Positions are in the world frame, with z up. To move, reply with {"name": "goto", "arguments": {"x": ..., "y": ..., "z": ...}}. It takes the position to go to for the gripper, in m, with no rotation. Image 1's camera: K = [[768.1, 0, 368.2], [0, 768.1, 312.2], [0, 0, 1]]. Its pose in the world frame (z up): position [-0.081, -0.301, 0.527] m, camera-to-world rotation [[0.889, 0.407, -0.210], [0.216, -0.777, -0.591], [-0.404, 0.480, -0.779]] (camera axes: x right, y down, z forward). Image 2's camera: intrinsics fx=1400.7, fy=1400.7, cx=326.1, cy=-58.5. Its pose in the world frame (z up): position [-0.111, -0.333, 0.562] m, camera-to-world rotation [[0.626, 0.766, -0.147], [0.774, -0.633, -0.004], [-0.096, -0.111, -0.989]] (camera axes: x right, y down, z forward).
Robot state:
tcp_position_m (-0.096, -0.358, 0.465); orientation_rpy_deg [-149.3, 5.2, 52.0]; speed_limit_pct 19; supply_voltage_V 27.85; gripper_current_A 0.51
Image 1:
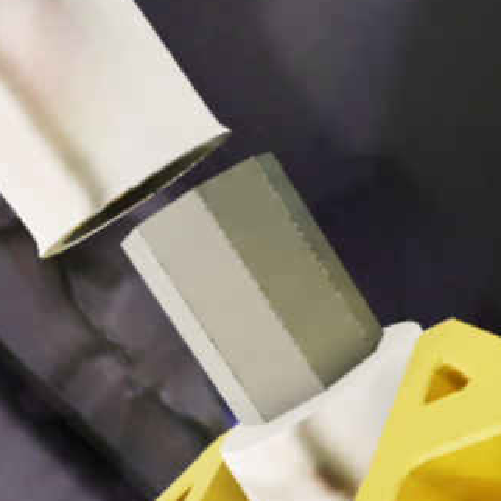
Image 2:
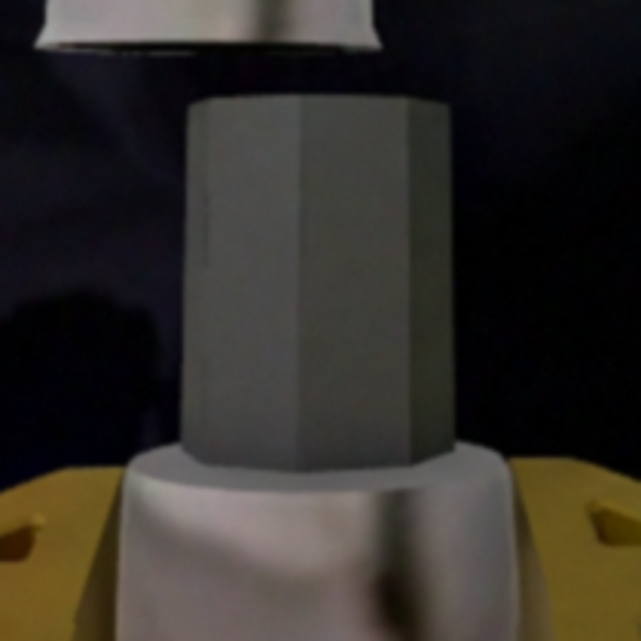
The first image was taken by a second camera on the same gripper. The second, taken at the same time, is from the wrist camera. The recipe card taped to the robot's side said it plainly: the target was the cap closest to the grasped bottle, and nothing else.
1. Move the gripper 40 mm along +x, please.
{"name": "goto", "arguments": {"x": -0.056, "y": -0.358, "z": 0.465}}
